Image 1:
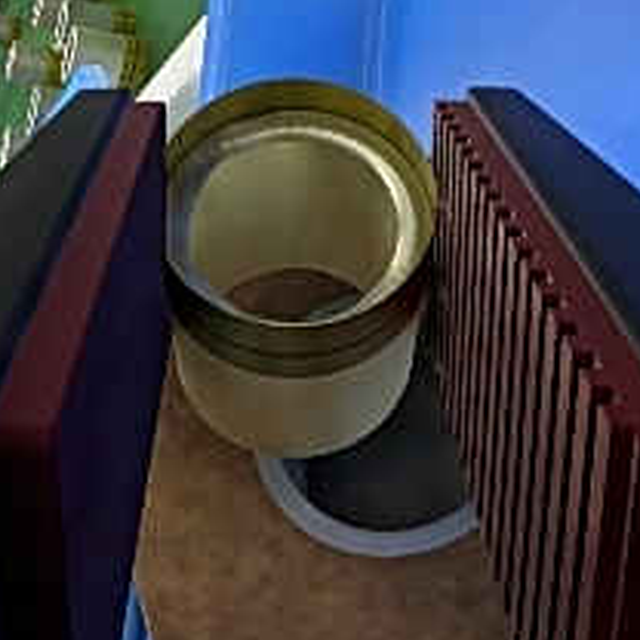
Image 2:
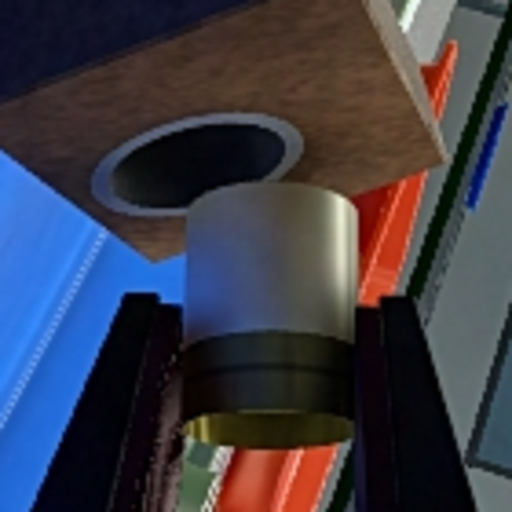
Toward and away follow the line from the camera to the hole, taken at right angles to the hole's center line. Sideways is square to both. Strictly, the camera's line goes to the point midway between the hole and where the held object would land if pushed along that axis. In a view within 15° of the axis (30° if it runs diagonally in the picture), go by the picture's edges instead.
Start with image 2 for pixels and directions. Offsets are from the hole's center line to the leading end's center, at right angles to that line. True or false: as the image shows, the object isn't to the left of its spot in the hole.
True
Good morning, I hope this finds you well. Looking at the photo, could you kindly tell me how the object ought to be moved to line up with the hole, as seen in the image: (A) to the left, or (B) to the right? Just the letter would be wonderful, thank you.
A
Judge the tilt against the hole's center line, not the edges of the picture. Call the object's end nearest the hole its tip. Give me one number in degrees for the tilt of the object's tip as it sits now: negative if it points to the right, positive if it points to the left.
-13.2°
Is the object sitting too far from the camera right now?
Yes
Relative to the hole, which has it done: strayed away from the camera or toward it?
away
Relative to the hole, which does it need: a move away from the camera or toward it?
toward
